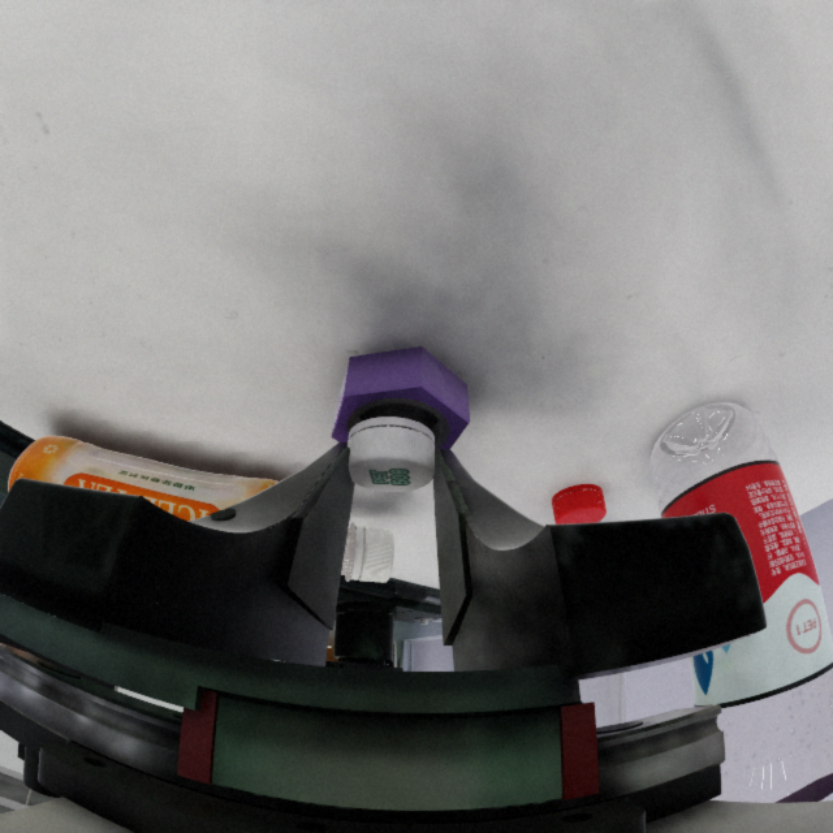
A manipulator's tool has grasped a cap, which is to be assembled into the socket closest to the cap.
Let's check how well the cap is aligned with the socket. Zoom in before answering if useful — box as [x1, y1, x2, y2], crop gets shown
[310, 320, 490, 500]
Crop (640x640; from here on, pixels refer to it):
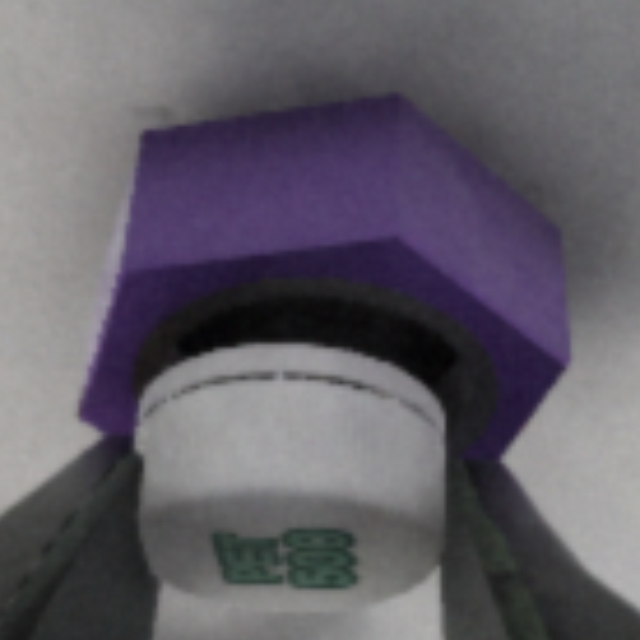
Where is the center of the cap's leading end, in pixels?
(291, 423)
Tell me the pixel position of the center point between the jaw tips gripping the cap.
(288, 440)
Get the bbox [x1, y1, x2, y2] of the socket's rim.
[159, 297, 469, 478]
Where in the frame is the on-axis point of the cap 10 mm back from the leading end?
(287, 515)
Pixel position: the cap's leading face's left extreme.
(139, 415)
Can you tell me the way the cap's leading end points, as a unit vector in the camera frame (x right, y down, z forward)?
[0.01, -0.85, 0.52]
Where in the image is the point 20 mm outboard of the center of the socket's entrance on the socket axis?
(307, 571)
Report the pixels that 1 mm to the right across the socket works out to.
10.0
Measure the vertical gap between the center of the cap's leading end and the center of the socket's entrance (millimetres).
3.7 mm
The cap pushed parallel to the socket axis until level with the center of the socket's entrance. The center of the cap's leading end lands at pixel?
(293, 392)
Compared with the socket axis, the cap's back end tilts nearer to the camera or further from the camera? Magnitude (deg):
further, 6°
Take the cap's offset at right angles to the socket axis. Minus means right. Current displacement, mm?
2.1 mm
